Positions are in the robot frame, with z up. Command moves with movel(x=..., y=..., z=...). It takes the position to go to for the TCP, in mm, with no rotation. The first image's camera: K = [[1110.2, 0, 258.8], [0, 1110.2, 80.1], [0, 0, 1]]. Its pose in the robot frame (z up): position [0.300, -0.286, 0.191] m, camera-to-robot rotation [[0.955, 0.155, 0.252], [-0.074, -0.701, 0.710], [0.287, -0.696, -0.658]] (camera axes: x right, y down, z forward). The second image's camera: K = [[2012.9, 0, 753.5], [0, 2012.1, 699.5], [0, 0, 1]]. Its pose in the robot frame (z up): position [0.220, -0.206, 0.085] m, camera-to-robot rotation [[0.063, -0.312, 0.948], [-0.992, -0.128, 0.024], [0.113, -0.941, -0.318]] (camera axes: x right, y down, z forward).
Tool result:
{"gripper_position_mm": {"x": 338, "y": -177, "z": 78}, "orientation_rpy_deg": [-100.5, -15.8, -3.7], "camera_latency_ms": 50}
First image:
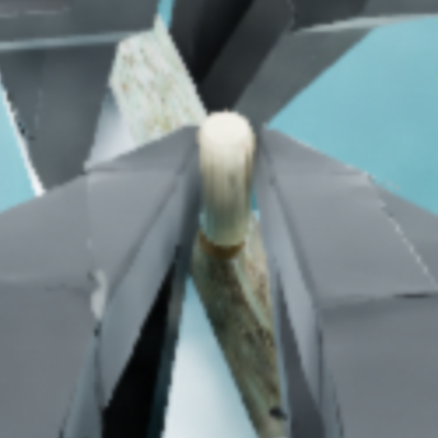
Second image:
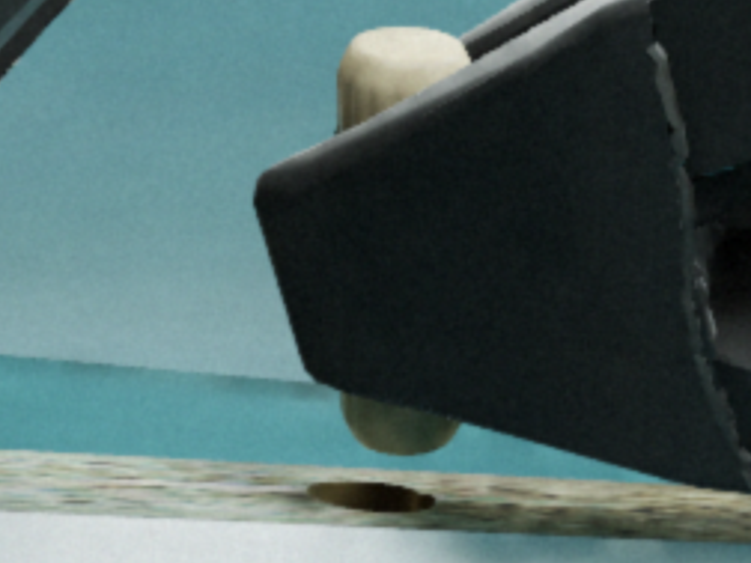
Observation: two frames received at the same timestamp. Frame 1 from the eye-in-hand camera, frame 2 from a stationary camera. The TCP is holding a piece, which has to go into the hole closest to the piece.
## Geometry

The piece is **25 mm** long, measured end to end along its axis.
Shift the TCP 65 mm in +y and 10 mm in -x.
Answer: movel(x=328, y=-112, z=78)
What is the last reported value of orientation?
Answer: [-100.5, -15.8, -3.7]
